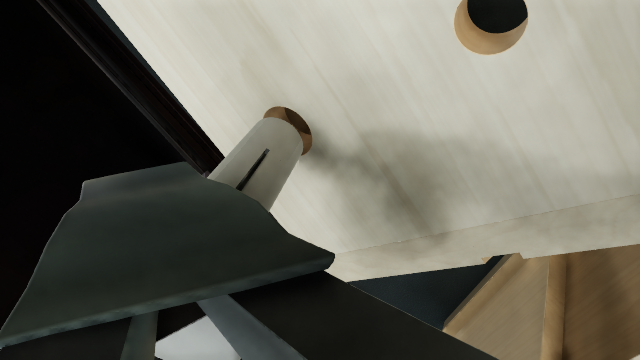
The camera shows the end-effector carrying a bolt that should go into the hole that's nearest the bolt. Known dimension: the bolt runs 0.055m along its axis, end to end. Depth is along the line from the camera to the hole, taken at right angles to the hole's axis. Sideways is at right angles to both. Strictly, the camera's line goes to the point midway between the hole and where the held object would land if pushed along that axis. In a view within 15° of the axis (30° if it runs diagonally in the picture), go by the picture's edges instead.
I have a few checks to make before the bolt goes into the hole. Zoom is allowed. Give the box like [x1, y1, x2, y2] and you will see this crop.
[190, 40, 360, 210]
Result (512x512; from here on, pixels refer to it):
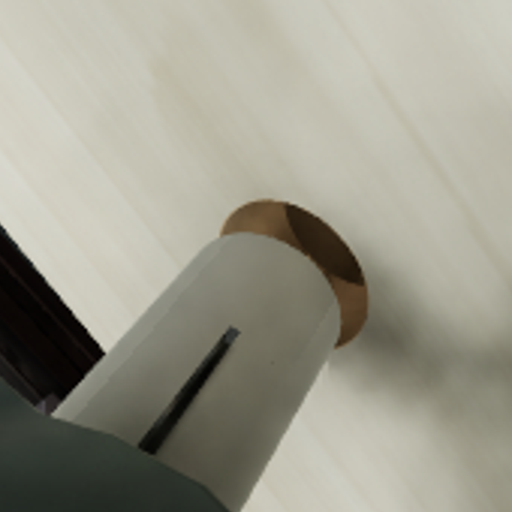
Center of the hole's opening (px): (291, 278)
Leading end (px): (265, 302)
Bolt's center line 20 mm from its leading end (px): (162, 444)
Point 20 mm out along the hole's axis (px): (167, 401)
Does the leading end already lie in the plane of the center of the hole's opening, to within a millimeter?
No
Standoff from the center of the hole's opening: 6 mm
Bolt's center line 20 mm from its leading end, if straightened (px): (130, 436)
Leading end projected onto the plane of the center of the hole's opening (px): (301, 266)
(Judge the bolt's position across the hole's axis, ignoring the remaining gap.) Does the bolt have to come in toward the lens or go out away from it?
out
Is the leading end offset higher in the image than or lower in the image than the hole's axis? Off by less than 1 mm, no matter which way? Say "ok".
ok
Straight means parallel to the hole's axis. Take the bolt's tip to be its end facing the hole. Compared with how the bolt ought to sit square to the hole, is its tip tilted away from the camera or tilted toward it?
Away from the camera
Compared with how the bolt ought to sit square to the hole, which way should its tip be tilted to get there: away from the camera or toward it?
Toward it
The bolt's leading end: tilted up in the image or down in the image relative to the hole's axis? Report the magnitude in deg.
Up, 6.1°
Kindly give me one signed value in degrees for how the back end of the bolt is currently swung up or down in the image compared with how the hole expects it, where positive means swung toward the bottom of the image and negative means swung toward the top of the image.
+6.1°
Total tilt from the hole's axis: 8.3°
